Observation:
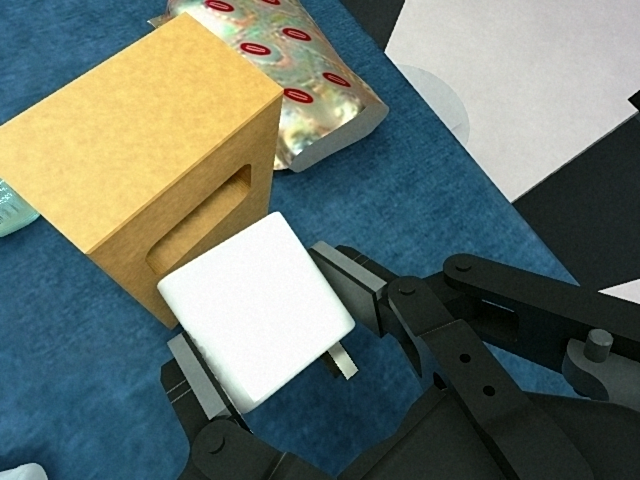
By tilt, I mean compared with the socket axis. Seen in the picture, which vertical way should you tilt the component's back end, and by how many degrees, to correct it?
Up, 15°
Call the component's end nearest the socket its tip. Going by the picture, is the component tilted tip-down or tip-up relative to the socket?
tip-up
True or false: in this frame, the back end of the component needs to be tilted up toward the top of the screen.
True
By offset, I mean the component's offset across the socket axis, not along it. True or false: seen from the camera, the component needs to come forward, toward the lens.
True
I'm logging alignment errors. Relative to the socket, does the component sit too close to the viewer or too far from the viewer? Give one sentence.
It sits too far from the viewer.
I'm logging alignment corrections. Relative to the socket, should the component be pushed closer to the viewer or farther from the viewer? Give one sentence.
It should be pushed closer to the viewer.
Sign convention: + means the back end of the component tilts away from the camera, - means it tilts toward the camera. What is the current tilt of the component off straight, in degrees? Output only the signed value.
+6
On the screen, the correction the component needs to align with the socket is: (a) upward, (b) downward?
(a) upward
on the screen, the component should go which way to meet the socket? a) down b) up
b
